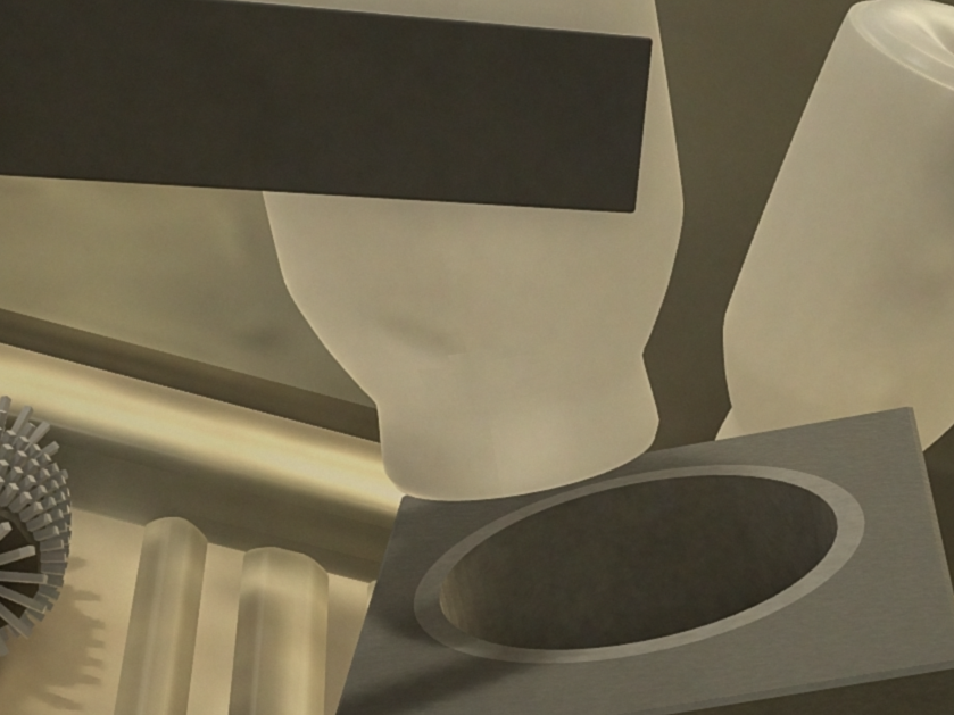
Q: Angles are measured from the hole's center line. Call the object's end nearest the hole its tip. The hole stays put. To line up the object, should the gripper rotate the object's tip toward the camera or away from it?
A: Rotate the tip 5° away from the camera.

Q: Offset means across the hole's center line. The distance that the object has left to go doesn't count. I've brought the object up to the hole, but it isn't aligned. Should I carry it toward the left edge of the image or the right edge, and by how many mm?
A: The right edge, 12 mm

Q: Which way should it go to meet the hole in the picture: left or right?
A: Right

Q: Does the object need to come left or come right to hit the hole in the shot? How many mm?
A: Right, 12 mm

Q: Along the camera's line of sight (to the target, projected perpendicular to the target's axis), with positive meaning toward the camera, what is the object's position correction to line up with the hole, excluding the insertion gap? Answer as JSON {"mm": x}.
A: {"mm": 1}

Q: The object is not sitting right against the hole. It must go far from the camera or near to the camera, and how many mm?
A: Near to the camera, by 1 mm.

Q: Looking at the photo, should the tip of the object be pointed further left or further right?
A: It should be pointed further right.
